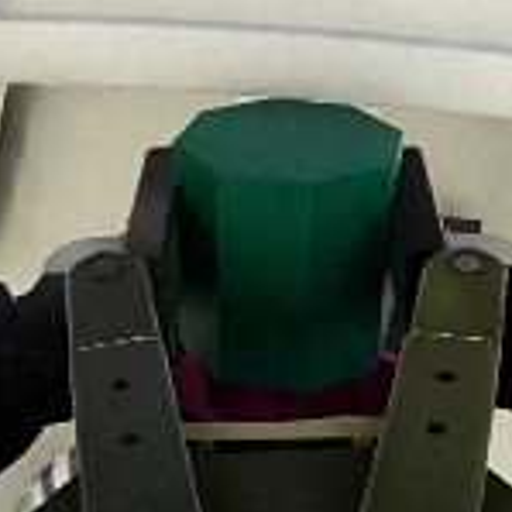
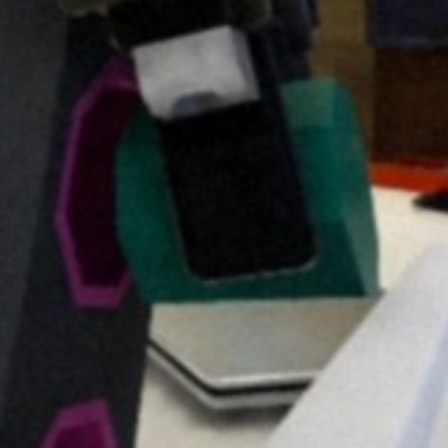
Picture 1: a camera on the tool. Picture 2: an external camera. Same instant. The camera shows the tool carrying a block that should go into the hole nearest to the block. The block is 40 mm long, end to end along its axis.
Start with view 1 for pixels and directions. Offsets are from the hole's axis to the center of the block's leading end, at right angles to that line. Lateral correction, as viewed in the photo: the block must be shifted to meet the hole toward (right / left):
Right
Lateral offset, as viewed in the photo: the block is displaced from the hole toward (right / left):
Left
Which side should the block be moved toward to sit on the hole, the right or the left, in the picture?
right
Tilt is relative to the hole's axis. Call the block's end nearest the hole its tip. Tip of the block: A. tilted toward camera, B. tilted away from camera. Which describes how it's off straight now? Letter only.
B
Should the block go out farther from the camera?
No
